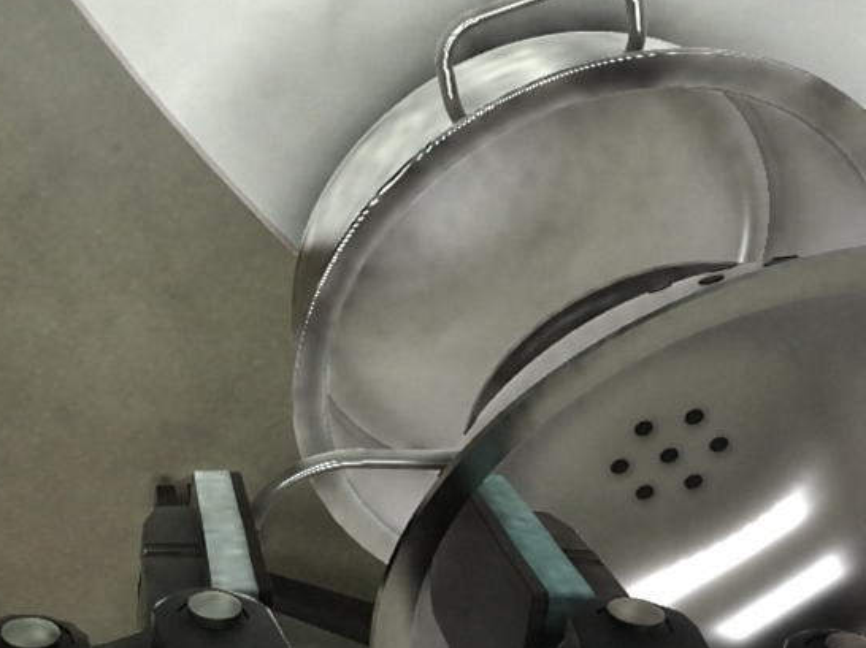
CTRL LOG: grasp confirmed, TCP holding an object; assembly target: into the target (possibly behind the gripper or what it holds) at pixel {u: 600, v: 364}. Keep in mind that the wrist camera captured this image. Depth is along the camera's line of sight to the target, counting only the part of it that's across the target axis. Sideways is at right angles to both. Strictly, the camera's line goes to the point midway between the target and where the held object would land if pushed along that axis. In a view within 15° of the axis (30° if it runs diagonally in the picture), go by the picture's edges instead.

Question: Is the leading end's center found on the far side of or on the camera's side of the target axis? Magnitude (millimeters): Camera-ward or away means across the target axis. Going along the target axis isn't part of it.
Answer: 2 mm to the far side
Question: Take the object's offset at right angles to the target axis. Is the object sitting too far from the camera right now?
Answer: Yes
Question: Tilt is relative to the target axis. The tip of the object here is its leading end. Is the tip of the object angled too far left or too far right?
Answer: Too far right
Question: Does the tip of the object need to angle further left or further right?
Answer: Further left
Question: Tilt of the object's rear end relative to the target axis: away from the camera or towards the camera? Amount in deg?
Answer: 1° away
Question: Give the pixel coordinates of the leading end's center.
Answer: (650, 428)
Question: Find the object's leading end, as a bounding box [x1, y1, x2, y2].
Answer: [462, 259, 849, 570]
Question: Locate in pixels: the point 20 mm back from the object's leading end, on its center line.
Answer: (707, 509)
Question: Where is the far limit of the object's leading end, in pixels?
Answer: (734, 533)
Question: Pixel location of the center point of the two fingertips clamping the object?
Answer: (333, 538)
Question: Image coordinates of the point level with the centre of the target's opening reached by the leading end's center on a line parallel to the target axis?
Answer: (604, 371)
